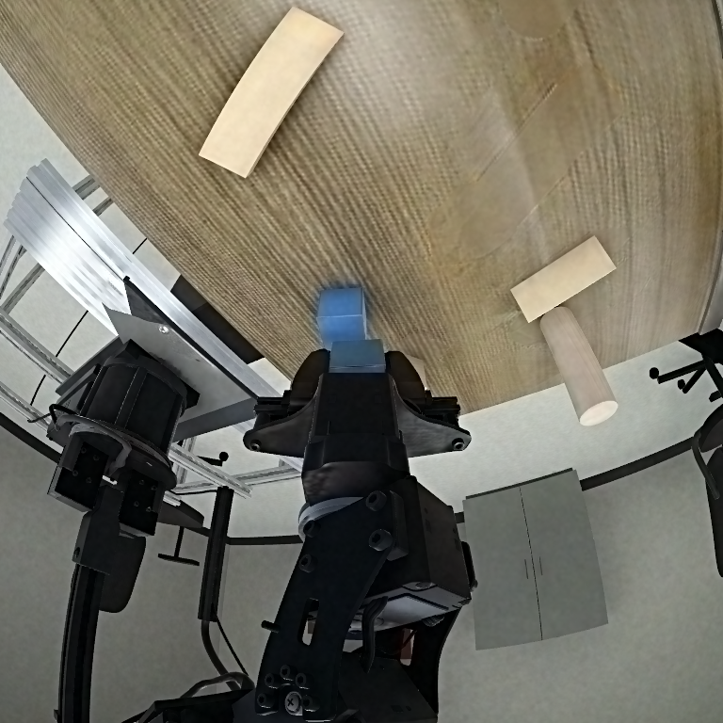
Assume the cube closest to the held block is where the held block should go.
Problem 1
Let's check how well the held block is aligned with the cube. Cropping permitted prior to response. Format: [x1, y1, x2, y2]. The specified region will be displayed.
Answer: [280, 270, 440, 430]
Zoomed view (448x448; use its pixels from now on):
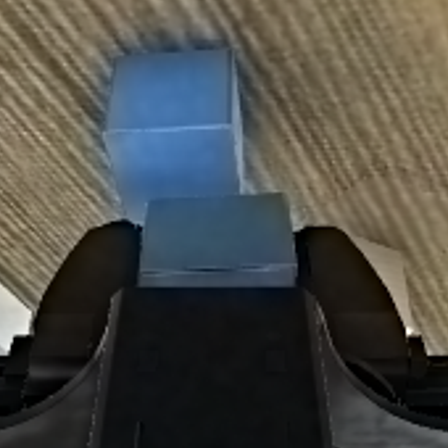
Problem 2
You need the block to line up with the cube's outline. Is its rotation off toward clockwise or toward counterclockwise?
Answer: It's off toward clockwise.
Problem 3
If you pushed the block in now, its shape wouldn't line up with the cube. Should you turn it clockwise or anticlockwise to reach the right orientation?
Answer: Turn it anticlockwise.
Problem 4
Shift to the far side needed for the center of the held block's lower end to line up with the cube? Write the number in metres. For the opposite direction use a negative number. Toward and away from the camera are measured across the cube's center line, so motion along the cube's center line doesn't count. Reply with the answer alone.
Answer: -0.0001
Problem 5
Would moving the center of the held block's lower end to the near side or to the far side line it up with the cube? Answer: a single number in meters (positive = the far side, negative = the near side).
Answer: -0.0001
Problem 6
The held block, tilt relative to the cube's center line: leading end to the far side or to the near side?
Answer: far side
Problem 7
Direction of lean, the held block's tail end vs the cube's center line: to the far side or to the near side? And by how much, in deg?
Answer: near side, 18 deg
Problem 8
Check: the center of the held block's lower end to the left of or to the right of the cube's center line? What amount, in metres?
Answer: right, 0.0105 m
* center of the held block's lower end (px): (220, 253)
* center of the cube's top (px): (175, 177)
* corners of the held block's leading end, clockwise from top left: (145, 196), (287, 190), (289, 307), (156, 312)
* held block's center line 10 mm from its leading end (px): (219, 278)
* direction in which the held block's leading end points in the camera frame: [-0.01, -0.51, 0.86]
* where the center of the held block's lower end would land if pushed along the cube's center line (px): (221, 179)
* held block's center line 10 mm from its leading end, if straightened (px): (219, 289)
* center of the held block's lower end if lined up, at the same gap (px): (171, 251)
